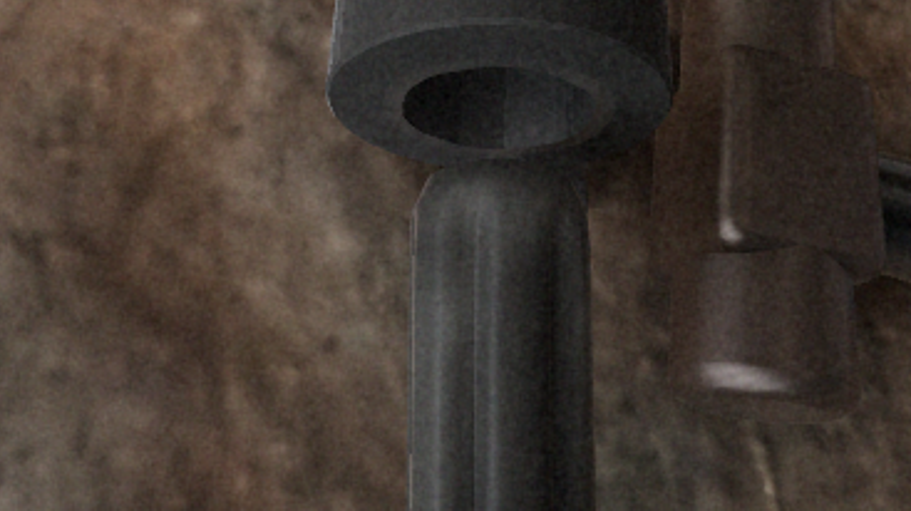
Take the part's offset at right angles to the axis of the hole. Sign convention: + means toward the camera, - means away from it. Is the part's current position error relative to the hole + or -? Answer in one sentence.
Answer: The error is +.
